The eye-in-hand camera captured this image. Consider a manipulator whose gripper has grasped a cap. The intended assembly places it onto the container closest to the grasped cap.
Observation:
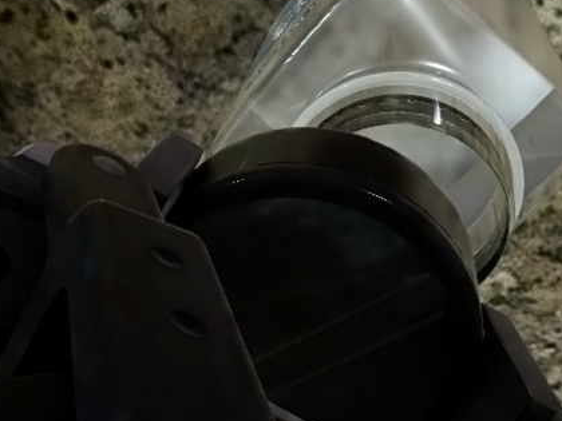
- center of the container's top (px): [395, 226]
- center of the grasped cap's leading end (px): [311, 276]
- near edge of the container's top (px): [407, 117]
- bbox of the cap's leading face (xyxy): [158, 126, 474, 404]
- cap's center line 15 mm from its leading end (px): [300, 323]
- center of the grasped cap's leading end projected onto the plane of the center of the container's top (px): [326, 192]
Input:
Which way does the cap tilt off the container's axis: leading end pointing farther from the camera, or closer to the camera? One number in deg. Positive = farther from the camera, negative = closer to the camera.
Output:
+4
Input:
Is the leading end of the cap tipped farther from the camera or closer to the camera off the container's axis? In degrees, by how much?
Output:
farther, 4°
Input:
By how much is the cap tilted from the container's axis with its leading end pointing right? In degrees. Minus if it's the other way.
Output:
+1
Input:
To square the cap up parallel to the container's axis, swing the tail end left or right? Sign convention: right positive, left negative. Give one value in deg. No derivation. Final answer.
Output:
+1
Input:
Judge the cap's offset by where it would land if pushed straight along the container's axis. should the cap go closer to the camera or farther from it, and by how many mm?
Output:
farther from the camera, 7 mm
